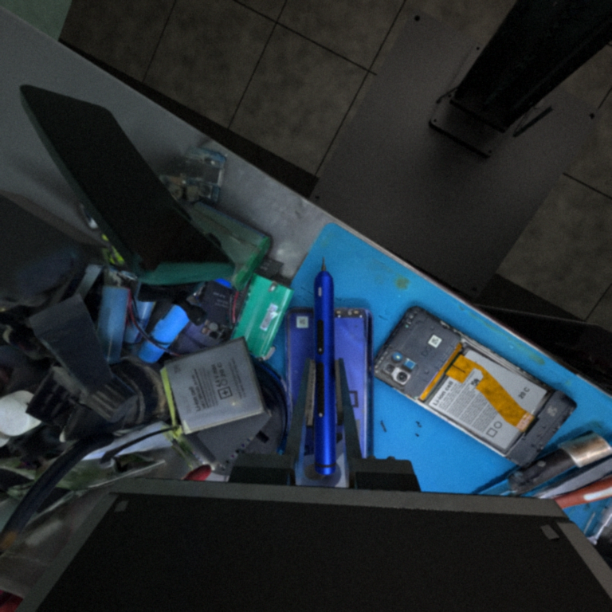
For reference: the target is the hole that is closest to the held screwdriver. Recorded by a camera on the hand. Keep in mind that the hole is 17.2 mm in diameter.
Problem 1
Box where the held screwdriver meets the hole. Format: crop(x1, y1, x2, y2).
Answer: crop(280, 370, 400, 490)
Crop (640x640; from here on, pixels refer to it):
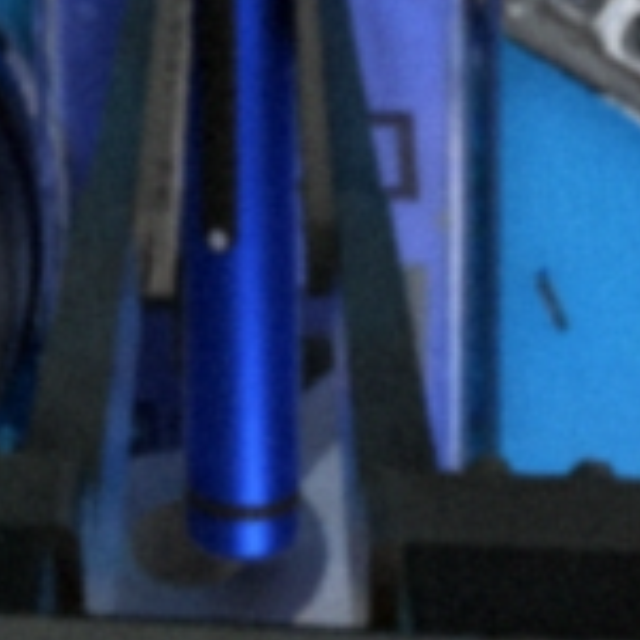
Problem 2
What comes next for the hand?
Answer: Swing the held screwdriver's back end 13° toward the camera, pivoting on its leading end. Move the held screwdriver 8 mm left and 4 mm away from the camera. Then guide it straight in.
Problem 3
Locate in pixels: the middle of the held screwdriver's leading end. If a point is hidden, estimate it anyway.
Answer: x=242, y=537
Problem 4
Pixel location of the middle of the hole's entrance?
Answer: x=188, y=542
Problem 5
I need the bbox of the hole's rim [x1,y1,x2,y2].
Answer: [129, 499, 249, 588]
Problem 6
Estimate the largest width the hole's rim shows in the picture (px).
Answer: 120
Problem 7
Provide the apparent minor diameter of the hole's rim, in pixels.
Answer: 88
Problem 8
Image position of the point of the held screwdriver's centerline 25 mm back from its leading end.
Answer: x=241, y=349
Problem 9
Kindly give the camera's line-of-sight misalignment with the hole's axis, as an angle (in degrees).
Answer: 51
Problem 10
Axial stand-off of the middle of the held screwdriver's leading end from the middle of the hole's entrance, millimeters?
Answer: 4 mm
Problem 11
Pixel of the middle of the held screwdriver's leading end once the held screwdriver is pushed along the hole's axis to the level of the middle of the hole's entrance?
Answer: x=243, y=565
